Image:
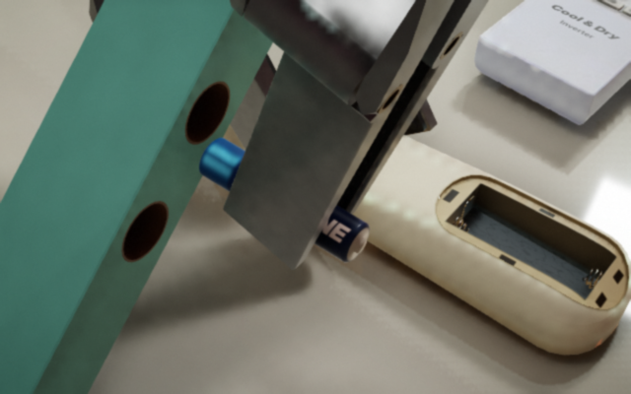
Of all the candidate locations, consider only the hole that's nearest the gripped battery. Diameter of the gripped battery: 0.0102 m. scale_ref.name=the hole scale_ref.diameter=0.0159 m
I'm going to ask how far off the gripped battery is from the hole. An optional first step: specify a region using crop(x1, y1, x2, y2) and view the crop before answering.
crop(70, 40, 290, 260)
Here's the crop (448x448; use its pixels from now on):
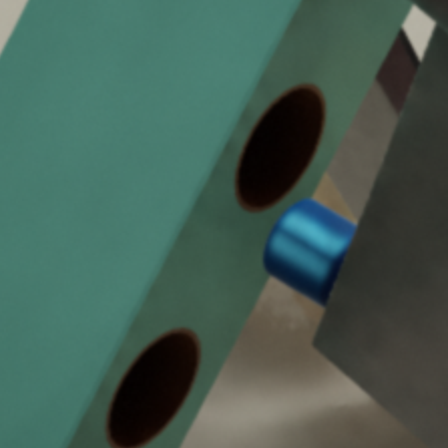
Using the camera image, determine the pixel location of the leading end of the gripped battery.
(287, 234)
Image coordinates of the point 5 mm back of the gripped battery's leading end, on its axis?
(320, 254)
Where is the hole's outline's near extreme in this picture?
(253, 131)
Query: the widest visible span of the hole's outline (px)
132 px
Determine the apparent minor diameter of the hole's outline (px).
63 px
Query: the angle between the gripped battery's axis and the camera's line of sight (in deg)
63°
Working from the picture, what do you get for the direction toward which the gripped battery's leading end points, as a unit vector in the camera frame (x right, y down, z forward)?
[-0.80, -0.48, 0.36]
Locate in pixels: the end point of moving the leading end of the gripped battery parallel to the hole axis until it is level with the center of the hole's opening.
(232, 203)
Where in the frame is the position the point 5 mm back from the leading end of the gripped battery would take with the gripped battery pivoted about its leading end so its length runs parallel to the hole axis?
(320, 254)
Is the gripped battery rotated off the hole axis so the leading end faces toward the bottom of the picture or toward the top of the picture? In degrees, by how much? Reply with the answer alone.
Up, 1°
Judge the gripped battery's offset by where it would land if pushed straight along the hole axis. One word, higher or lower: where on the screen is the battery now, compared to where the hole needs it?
lower
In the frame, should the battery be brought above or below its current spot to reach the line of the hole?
Above
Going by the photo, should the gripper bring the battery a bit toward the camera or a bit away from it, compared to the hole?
A bit away from the camera, 3.7 mm.
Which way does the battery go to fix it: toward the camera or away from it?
Away from the camera, 3.7 mm.
